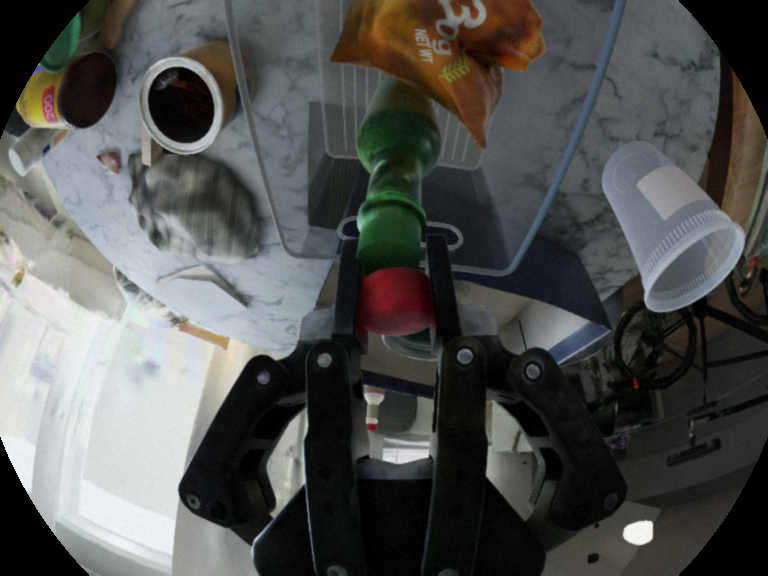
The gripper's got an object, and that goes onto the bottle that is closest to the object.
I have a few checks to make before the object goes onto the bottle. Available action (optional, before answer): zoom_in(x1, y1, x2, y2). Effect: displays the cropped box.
zoom_in(310, 210, 450, 350)
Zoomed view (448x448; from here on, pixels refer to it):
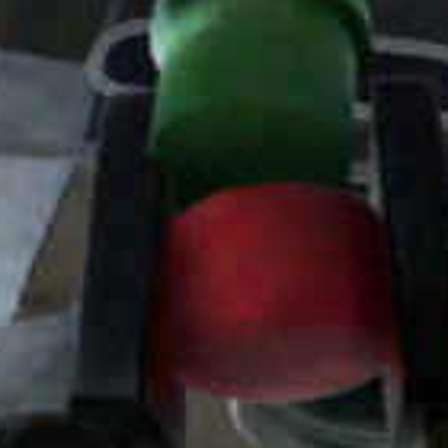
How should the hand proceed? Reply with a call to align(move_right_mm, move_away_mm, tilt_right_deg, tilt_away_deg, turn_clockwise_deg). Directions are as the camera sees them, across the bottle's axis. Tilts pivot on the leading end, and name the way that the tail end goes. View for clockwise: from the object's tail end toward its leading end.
align(-3.5, -7.7, -6, -5, 0)
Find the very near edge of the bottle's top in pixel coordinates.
[252, 99]
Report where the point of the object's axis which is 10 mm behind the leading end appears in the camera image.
[279, 328]
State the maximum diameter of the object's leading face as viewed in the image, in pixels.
222 px
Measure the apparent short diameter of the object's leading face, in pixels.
113 px
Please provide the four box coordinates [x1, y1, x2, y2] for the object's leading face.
[164, 181, 386, 295]
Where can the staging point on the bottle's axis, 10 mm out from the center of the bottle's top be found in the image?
[240, 251]
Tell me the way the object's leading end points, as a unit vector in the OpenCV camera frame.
[-0.01, -0.86, 0.50]
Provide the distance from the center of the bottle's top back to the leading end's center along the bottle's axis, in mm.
3.4 mm
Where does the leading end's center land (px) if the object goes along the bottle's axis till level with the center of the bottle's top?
[277, 219]
